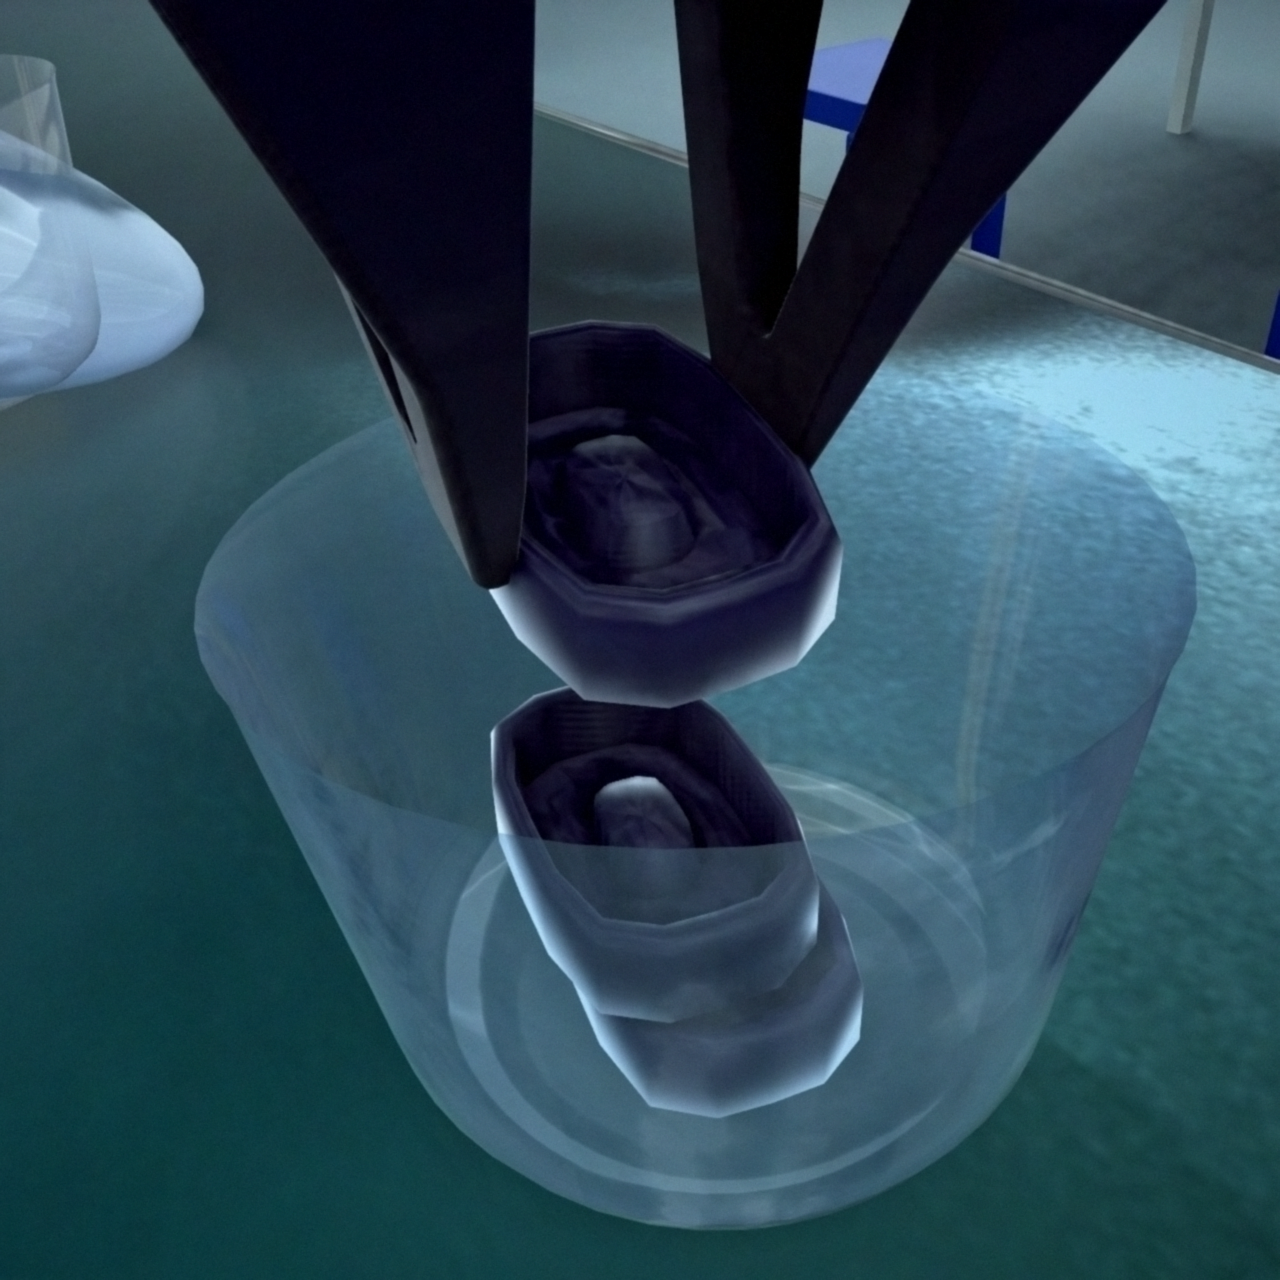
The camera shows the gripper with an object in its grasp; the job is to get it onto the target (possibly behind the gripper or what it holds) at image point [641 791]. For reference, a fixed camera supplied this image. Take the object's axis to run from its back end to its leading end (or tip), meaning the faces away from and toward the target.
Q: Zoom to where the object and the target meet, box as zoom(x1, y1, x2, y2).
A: zoom(380, 270, 1170, 1060)
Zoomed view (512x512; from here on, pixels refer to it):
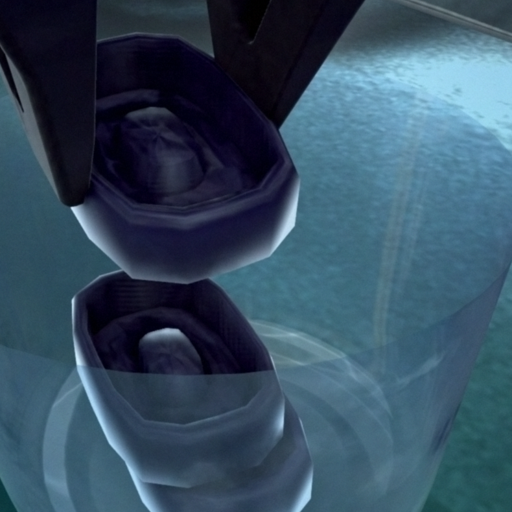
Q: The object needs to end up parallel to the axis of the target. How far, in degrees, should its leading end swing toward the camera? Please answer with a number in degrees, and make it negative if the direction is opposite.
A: 9
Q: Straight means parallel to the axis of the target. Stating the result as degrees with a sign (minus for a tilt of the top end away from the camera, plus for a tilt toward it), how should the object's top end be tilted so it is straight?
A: -9°
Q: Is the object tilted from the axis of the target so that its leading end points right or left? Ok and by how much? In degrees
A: left, 1 degree
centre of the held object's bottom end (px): [159, 179]
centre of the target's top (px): [169, 337]
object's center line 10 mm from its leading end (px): [158, 129]
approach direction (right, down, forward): [0.04, 0.82, 0.57]
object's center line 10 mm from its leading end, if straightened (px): [156, 124]
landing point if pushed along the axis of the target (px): [166, 336]
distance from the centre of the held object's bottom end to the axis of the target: 1 mm
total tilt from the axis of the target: 9 degrees
